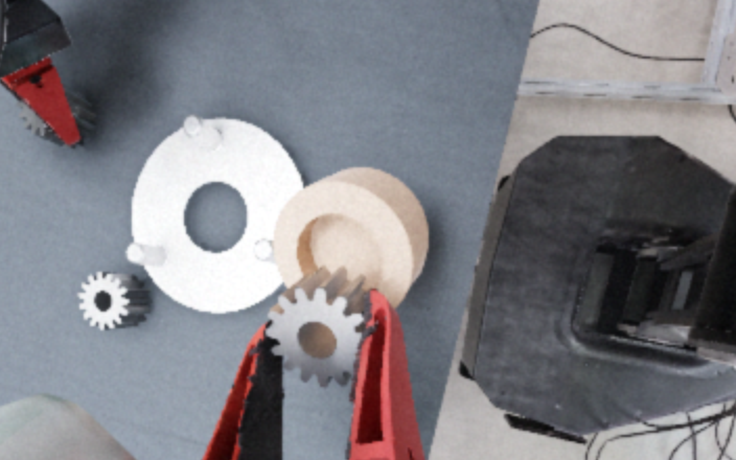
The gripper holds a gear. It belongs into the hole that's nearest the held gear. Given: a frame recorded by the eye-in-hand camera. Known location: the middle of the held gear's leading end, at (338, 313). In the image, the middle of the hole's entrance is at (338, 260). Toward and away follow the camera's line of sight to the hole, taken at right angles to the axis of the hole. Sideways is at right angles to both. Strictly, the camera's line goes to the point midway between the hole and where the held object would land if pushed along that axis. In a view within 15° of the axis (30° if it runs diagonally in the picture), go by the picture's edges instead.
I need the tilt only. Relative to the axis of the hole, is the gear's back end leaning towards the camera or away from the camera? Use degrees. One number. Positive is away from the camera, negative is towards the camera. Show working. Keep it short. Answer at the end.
Leading end at (338, 313)
20 mm back along its center line: (322, 333)
If it were straight, that would be at (318, 337)
The difference has a component of 4.6 px towards the camera
At about 1.96 px/mm, that's 4.6 / 1.96 = 2.3 mm
Its back end leans asin(2.3 / 20) = 7° that way, so its leading end points away from the camera
So: -7
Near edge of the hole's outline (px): (366, 227)
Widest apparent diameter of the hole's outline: 94 px
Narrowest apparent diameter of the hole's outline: 80 px
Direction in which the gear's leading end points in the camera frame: [0.30, -0.42, 0.86]
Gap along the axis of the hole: 24.5 mm
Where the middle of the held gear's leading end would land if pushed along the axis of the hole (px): (358, 289)
